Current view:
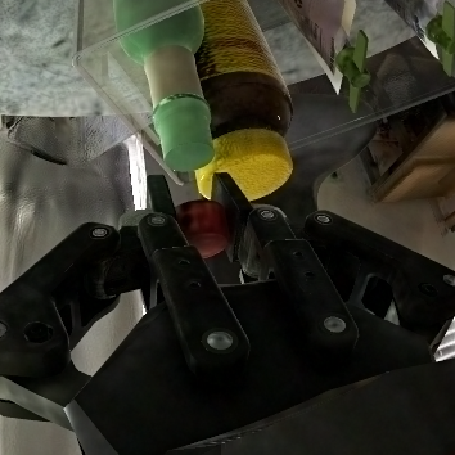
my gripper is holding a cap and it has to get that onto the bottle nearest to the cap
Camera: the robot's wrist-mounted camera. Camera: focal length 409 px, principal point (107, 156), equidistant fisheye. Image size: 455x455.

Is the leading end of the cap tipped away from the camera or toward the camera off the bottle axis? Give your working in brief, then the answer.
If it were straight, the cap would be seen about 65° from end-on
It's seen about 60° from end-on
Its rear end leans 65 - 60 = 5° toward the camera, so its leading end points away from the camera
=> away

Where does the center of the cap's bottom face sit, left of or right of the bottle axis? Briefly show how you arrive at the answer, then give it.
Leading end at (194, 216), bottle at (189, 157)
Gap along the axis ≈ 26.6 mm
Pushed straight on, it lands at (184, 159)
Its miss has a component of 5.5 px left
Scale that way ≈ 2.39 px/mm
Offset = 5.5 / 2.39 = 2.3 mm
=> left

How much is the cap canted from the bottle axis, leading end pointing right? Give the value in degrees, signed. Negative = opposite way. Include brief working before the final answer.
Leading end at (194, 216)
10 mm back along its center line: (198, 239)
If it were straight, that would be at (198, 240)
The difference has a component of 0.5 px right
At about 2.68 px/mm, that's 0.5 / 2.68 = 0.2 mm
Its rear end leans asin(0.2 / 10) = 1° that way, so its leading end points left
=> -1
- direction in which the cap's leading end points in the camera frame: [-0.04, -0.76, 0.64]
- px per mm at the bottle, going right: 2.4
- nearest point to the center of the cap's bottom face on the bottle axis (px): (200, 214)
